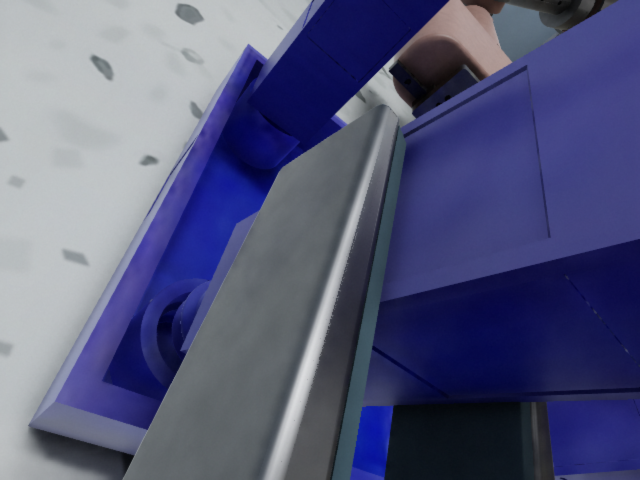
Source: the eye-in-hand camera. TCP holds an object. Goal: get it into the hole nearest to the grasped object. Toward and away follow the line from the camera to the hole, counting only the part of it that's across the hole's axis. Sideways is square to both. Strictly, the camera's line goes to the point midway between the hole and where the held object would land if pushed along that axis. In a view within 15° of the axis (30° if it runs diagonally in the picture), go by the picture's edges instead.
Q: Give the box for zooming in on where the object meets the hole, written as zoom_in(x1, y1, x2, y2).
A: zoom_in(60, 100, 440, 480)
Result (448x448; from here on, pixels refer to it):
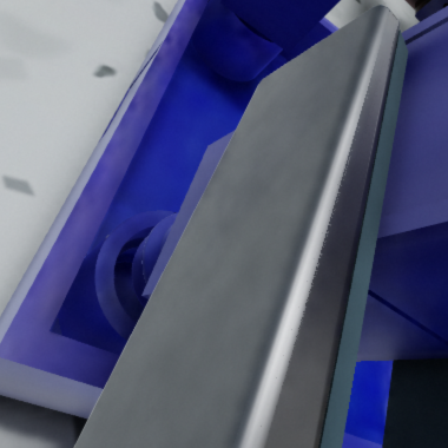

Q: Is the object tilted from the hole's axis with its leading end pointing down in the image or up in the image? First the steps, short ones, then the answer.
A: Leading end at (175, 273)
50 mm back along its center line: (342, 225)
If it were straight, that would be at (322, 173)
The difference has a component of 53.4 px down in the image
At about 6.61 px/mm, that's 53.4 / 6.61 = 8.1 mm
Its rear end leans asin(8.1 / 50) = 9° that way, so its leading end points up in the image
Answer: up
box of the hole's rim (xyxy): [113, 225, 219, 335]
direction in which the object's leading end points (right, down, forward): [-0.69, 0.29, 0.67]
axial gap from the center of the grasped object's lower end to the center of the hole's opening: 3.2 mm
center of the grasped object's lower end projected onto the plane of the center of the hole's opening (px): (168, 277)
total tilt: 10°
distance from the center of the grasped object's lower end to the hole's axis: 0.4 mm
